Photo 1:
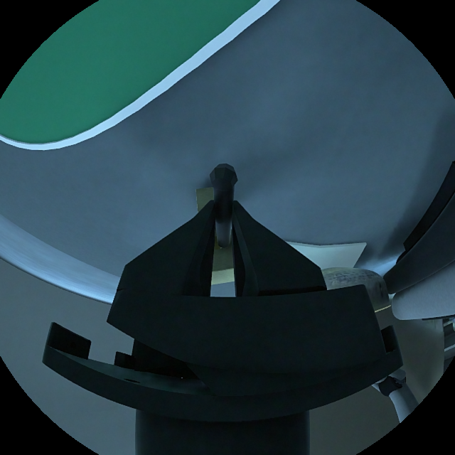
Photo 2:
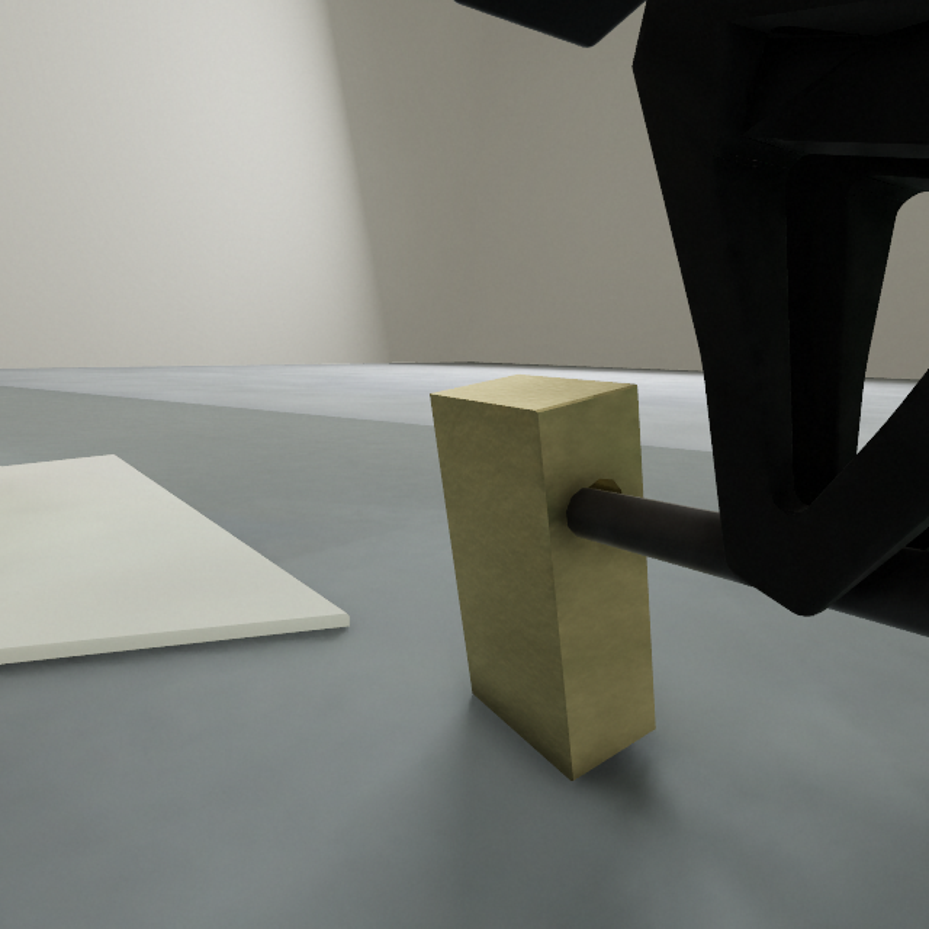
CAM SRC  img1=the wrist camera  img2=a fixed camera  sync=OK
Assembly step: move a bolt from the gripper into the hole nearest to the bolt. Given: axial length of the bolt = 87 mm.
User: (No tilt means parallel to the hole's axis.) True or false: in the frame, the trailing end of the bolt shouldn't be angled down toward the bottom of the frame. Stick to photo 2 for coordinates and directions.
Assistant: False

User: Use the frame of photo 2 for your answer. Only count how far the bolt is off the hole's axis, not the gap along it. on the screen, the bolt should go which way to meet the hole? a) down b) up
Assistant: b

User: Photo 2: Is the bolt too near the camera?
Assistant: Yes

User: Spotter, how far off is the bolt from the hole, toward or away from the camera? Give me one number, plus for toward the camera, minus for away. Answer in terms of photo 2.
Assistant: +6 mm
